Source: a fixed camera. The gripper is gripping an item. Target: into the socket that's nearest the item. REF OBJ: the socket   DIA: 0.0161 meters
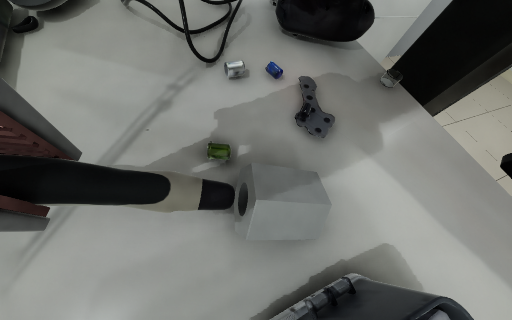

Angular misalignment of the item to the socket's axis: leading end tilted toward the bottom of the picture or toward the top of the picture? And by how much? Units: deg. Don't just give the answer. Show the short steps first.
Leading end at (233, 196)
50 mm back along its center line: (96, 185)
If it were straight, that would be at (99, 187)
The difference has a component of 1.9 px toward the top of the picture
At about 2.92 px/mm, that's 1.9 / 2.92 = 0.7 mm
Its tail end leans asin(0.7 / 50) = 1° that way, so its leading end points toward the bottom of the picture
Final answer: down, 1°
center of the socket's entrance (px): (242, 199)
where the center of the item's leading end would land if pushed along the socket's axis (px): (242, 197)
